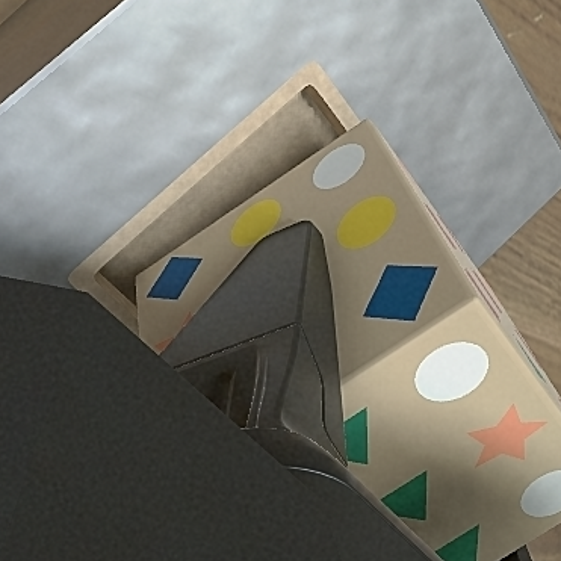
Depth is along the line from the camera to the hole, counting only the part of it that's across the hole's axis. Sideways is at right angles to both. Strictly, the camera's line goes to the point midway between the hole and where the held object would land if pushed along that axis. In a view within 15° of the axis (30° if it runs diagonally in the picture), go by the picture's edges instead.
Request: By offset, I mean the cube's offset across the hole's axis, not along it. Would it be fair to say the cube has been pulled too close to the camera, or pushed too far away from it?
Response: pushed

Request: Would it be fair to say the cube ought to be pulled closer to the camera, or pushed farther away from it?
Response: pulled

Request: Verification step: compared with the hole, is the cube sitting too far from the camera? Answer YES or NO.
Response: YES

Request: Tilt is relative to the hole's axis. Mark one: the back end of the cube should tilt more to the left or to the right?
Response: right

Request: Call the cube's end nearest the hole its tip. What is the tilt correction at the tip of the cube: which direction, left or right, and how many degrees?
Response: Left, 15°

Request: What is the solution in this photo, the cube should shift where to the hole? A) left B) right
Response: A

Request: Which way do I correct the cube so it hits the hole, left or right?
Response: left

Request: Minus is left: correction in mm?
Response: -3.9 mm
